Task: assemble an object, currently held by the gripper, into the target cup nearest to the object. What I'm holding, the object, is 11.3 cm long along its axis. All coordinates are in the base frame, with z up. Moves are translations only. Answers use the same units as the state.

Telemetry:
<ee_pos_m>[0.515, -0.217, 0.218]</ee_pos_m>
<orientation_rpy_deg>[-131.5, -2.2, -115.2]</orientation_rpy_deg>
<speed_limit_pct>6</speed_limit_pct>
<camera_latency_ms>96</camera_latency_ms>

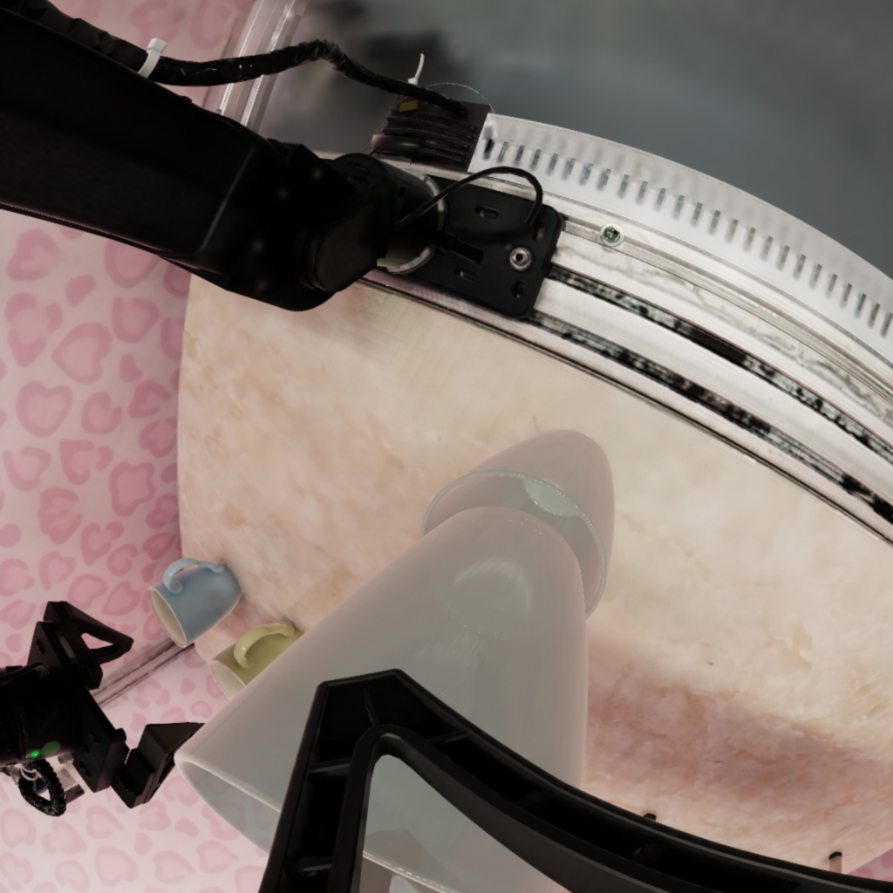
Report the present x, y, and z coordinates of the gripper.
[0.515, -0.217, 0.218]
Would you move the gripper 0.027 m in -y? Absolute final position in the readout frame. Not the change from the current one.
[0.515, -0.244, 0.218]
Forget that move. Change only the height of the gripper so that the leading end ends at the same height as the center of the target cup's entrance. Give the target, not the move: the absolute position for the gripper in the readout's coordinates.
[0.515, -0.217, 0.201]
